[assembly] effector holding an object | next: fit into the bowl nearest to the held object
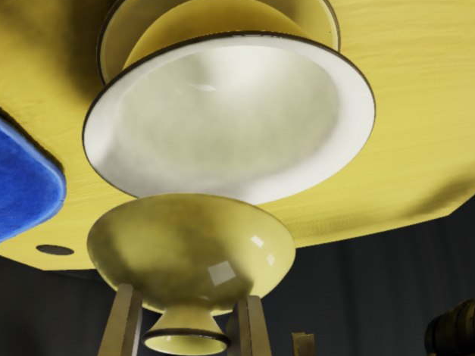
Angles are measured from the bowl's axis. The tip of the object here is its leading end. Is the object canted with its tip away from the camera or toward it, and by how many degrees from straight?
Tip away from the camera, 19°
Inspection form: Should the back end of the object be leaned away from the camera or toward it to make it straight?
The back end should be leaned 19° away from the camera.
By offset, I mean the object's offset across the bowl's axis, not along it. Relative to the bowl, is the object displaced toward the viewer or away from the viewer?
Away from the viewer
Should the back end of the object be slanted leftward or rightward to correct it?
It should be slanted rightward.
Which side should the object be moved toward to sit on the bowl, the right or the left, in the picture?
right
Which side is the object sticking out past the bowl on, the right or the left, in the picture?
left
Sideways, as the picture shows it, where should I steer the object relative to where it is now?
Further right
